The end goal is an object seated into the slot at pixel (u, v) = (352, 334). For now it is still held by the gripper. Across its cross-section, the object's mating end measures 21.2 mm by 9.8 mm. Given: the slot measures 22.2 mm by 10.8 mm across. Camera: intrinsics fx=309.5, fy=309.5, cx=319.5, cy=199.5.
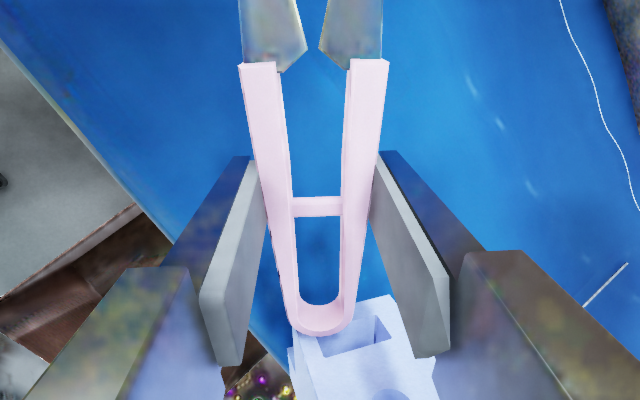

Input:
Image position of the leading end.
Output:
x=320, y=324
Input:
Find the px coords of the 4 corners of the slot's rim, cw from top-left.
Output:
x=313, y=331, x=376, y=314, x=392, y=338, x=324, y=358
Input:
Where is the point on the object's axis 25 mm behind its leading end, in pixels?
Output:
x=318, y=263
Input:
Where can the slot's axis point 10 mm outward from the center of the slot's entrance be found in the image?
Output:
x=352, y=309
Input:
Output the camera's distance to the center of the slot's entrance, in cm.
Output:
10.6 cm
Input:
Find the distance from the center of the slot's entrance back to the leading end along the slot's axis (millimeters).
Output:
2
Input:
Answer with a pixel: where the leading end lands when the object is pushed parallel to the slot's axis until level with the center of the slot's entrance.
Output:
x=320, y=329
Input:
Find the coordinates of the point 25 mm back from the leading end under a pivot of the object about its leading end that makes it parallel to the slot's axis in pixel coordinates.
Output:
x=317, y=256
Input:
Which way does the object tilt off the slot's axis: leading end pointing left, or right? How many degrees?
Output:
0.9° left
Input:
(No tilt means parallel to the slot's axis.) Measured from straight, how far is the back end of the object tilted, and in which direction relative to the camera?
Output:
7.6°, toward the camera
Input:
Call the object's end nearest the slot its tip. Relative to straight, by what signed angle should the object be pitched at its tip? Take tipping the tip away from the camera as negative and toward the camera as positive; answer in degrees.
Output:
+7.6°
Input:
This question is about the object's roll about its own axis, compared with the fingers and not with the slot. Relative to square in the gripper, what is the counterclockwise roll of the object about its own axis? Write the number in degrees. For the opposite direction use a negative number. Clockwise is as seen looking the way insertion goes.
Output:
-0.5
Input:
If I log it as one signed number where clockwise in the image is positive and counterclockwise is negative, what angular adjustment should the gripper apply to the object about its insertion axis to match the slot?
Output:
-15.6°
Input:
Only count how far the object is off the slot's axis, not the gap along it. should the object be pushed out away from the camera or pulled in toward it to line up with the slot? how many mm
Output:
pulled in toward the camera, 2 mm
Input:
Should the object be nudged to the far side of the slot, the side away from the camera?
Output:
No
